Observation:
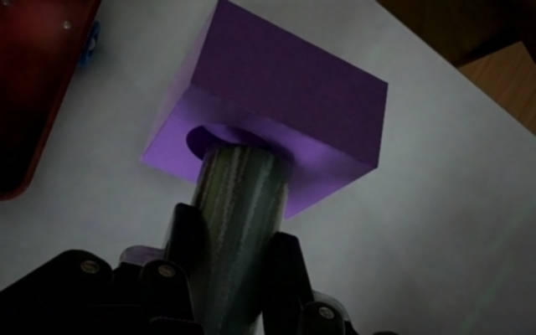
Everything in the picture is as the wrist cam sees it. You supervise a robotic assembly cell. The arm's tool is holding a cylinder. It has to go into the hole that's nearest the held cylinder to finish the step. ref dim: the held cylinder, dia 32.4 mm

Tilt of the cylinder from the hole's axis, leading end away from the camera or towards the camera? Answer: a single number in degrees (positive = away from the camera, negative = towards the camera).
-8
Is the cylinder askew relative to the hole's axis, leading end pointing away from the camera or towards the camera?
towards
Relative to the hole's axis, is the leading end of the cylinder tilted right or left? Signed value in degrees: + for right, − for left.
0
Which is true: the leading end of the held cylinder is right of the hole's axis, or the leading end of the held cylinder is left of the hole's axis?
right
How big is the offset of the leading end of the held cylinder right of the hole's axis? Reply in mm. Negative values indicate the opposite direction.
7.3
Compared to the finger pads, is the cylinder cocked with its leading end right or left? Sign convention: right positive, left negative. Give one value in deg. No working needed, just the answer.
0
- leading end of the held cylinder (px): [249, 161]
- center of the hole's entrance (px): [231, 151]
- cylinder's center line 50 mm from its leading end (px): [213, 299]
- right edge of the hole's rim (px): [277, 163]
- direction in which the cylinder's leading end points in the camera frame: [0.23, -0.91, 0.34]
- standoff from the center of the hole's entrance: 2.7 mm
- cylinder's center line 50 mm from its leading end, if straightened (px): [215, 296]
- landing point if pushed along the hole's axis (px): [251, 155]
